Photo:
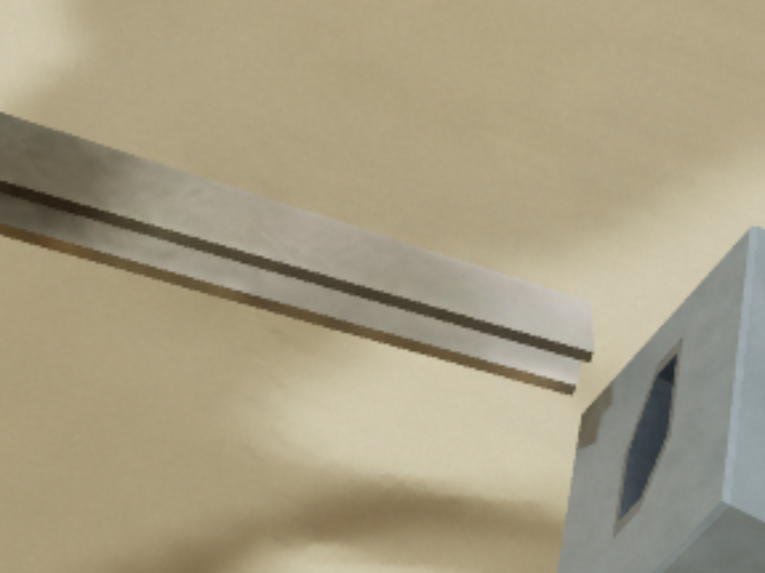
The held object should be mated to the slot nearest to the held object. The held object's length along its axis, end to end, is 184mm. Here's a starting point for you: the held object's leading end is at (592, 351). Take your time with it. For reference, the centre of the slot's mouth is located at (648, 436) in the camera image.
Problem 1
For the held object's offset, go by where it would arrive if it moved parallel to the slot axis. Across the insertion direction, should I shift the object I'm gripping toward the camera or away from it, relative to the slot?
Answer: I should shift it toward the camera.

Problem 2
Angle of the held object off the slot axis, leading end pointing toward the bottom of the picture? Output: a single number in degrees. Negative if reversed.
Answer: -10

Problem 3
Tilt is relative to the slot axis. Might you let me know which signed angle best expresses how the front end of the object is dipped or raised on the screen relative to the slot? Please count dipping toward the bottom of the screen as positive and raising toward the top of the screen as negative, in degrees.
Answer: -10°

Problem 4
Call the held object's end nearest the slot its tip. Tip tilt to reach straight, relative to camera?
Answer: 12° away from the camera.

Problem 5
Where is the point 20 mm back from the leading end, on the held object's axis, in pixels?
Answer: (371, 286)

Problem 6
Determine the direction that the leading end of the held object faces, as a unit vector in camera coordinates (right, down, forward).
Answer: [0.95, 0.29, 0.14]

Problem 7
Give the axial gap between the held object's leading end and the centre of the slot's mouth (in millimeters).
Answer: 6.4

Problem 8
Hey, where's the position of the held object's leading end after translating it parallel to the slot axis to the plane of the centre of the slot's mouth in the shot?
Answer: (654, 382)
